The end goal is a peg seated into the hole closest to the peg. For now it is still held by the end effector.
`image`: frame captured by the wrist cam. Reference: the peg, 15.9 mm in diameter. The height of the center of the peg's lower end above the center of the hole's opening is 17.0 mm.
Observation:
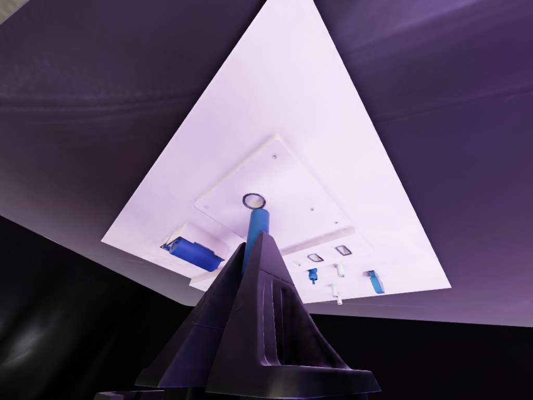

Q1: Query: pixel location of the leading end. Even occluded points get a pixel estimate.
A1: [260, 214]
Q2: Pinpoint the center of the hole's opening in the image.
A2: [254, 201]
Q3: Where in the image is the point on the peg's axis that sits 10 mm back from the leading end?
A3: [259, 224]
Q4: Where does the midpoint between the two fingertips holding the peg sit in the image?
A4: [257, 238]
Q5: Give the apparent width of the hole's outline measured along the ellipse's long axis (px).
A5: 19
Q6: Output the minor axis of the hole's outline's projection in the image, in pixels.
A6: 13
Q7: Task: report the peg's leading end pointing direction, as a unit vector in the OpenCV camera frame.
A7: [0.04, -0.66, 0.75]
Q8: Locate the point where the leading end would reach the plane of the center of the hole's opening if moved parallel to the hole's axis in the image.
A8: [262, 200]
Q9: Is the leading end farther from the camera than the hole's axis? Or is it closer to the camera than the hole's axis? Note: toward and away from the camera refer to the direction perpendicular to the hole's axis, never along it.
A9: Closer
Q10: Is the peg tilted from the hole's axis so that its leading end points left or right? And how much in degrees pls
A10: 4 deg left
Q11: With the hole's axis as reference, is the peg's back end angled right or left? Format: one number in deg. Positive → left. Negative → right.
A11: -4
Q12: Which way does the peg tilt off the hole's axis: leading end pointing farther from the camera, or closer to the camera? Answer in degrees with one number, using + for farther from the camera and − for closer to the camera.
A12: +4
